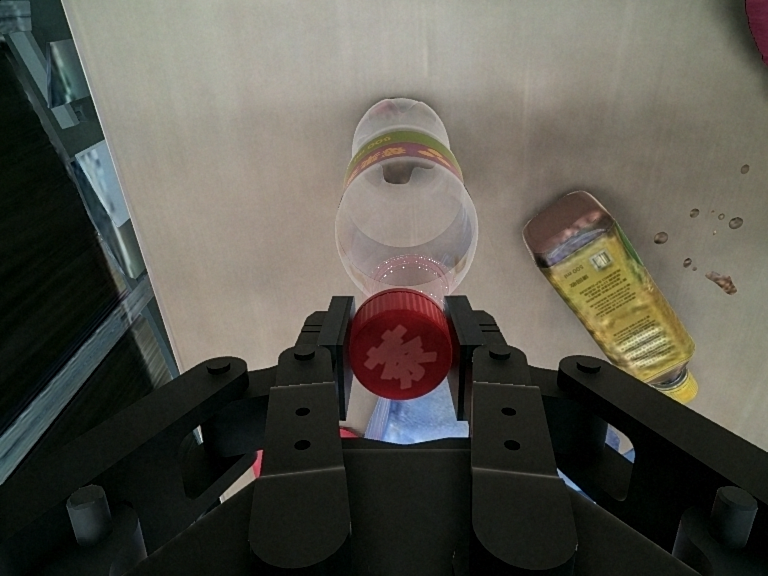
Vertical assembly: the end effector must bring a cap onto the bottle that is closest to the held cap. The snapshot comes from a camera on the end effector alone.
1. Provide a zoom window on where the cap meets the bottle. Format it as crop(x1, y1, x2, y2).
crop(340, 220, 550, 430)
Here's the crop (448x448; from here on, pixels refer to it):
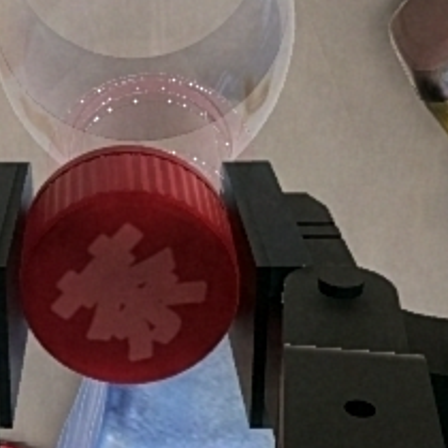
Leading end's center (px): [126, 239]
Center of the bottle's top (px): [154, 221]
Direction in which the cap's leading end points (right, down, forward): [0.01, -0.37, 0.93]
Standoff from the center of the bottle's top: 4.6 mm
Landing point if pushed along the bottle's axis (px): [126, 220]
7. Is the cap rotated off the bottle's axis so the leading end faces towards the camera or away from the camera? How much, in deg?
Away, 9°
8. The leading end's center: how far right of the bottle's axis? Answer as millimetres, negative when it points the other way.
-4.1
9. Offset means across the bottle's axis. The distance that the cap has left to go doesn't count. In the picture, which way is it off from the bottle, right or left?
left
